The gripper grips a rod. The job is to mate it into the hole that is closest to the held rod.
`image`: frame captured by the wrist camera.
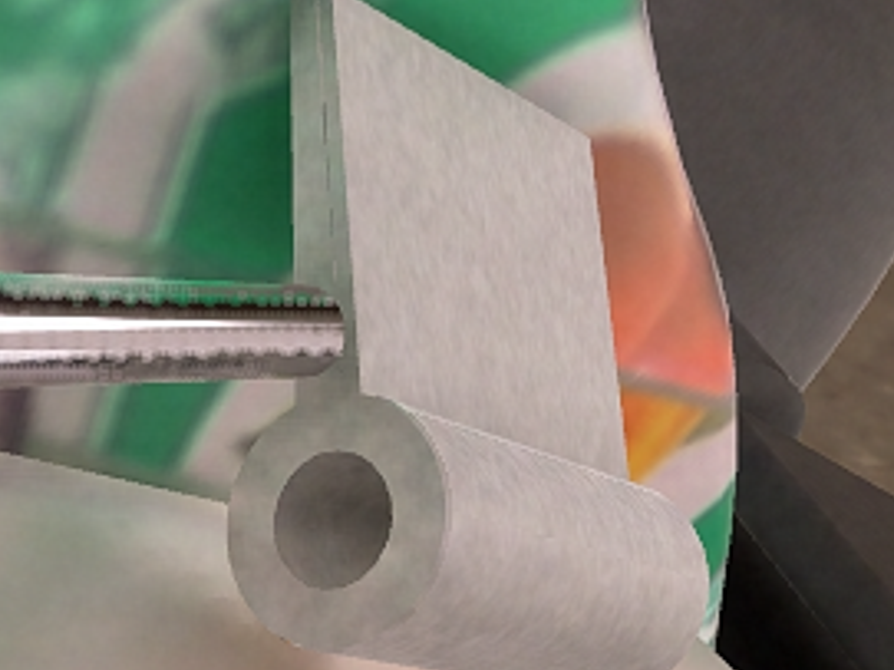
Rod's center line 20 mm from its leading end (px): (170, 330)
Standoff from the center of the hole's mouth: 3.6 mm
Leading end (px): (303, 331)
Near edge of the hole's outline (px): (388, 539)
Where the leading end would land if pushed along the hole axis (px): (327, 340)
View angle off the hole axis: 34°
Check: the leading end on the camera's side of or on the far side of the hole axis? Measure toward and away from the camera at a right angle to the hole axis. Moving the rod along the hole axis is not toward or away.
Far side
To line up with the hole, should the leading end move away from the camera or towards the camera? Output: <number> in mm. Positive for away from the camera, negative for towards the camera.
-5.7
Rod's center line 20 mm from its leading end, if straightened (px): (152, 276)
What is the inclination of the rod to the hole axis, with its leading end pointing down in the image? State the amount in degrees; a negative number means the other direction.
-10
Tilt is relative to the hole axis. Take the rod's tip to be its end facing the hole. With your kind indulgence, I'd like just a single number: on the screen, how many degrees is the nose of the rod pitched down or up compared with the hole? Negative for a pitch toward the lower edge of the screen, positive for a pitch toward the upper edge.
+10°
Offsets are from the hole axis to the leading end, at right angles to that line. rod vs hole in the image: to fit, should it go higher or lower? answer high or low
low
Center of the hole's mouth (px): (331, 519)
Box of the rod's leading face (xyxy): [264, 285, 344, 377]
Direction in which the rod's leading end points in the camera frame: [0.58, -0.05, 0.81]
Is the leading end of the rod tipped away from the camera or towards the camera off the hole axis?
Away
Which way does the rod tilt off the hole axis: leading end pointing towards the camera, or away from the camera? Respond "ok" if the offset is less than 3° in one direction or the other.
Away
